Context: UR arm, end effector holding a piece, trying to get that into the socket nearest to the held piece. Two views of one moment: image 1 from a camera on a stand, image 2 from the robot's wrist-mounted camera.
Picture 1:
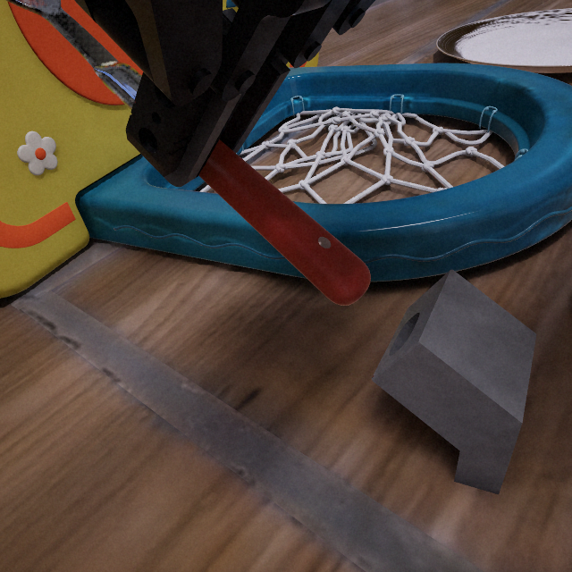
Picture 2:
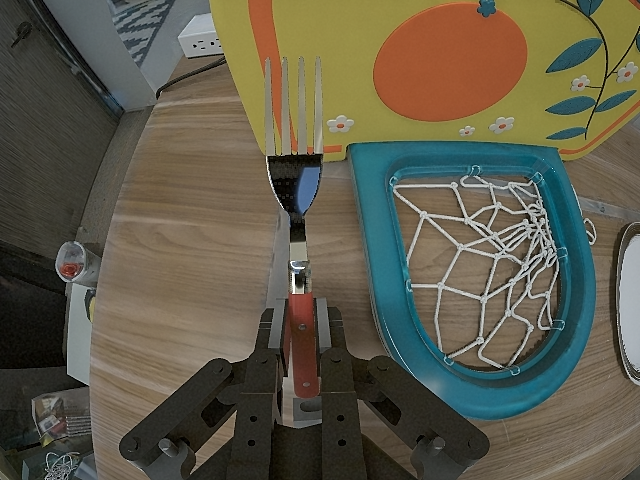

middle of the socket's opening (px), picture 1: (404, 333)
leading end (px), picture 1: (362, 294)
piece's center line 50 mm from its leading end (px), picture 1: (238, 181)
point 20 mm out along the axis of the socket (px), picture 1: (352, 293)
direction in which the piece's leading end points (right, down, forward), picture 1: [0.74, 0.68, -0.02]
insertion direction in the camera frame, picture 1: [0.78, 0.62, -0.06]
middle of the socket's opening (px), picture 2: (312, 405)
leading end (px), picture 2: (307, 395)
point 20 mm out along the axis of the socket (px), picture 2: (310, 388)
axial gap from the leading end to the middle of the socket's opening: 18 mm
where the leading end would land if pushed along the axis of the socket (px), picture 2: (309, 410)
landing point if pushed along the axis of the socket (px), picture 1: (410, 332)

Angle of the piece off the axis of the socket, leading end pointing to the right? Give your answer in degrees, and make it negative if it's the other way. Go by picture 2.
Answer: -1

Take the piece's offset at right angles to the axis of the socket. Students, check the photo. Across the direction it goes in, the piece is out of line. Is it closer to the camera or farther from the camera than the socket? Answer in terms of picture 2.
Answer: Closer

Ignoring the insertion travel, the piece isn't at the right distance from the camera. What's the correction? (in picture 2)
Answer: Move it farther from the camera.

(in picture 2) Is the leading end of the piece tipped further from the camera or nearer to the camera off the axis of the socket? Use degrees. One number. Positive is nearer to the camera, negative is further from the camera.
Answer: -5

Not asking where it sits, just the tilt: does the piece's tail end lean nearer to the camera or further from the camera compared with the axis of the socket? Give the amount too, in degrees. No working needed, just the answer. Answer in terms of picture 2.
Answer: nearer, 5 degrees

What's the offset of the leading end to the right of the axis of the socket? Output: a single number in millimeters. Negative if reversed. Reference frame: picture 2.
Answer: -3
